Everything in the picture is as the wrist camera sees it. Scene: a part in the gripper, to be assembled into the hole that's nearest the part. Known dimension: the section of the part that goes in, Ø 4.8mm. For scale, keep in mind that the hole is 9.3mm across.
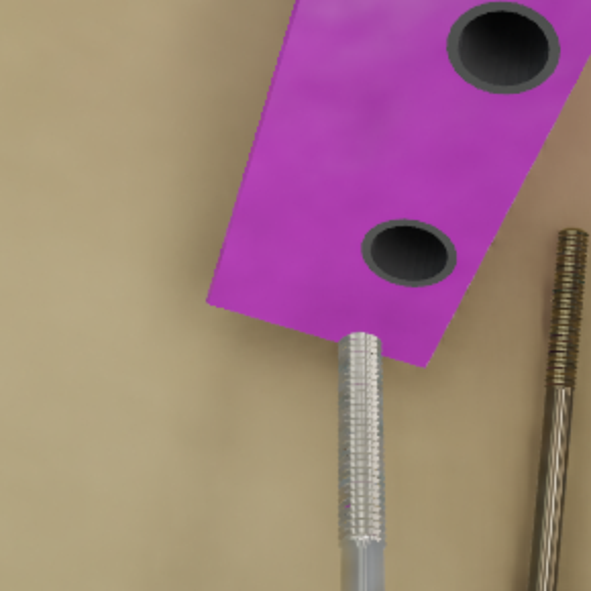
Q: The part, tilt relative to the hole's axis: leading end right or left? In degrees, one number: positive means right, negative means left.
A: -10
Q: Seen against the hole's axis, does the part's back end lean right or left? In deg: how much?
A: right, 10°
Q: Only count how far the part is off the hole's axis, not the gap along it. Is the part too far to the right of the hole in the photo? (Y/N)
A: N
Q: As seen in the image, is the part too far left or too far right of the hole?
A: Too far left
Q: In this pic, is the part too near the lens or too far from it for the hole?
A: Too near
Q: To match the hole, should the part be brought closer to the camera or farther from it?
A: Farther
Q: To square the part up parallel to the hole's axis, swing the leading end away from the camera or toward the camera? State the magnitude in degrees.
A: away, 6°
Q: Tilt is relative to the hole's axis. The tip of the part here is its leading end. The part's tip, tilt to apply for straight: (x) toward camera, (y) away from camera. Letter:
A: y
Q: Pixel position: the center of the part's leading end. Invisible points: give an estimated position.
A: (359, 339)
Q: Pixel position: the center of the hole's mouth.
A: (408, 253)
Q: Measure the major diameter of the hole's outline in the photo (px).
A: 78 px
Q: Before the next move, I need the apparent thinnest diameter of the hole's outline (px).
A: 54 px
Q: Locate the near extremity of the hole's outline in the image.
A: (414, 226)
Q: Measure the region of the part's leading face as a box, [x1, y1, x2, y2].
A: [337, 327, 381, 351]
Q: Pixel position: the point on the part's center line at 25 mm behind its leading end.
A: (362, 553)
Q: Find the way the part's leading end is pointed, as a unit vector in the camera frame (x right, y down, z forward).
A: [-0.04, -0.83, 0.55]
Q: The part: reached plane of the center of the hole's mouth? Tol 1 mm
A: no
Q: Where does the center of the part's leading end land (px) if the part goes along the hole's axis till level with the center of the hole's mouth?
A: (382, 225)
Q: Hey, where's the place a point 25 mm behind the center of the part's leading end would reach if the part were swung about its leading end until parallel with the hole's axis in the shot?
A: (320, 535)
